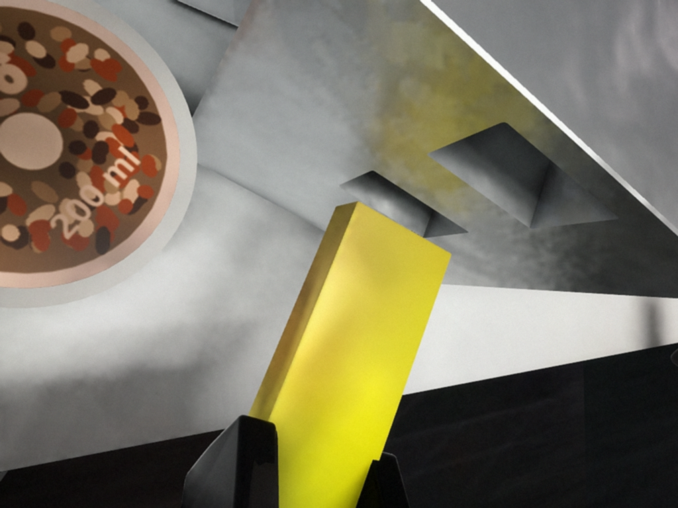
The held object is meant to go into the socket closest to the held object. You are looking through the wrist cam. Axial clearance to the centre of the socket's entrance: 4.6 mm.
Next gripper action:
Turn the held object 4 degrees clockwise, as seen from its tail end. Then guide it straight in.

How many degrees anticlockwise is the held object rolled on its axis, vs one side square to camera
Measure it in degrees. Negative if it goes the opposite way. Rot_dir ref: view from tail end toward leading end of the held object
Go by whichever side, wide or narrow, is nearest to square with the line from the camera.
-27

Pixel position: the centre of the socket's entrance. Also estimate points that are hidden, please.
(402, 208)

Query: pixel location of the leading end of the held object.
(393, 227)

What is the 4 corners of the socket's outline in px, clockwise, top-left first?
(334, 184), (373, 170), (471, 233), (423, 237)

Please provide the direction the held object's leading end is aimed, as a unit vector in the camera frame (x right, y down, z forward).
[0.38, -0.91, 0.18]

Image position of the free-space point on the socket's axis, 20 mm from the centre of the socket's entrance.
(370, 293)

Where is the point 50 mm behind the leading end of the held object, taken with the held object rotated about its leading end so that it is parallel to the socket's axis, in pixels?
(306, 461)

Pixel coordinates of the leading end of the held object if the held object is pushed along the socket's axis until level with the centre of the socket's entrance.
(400, 208)
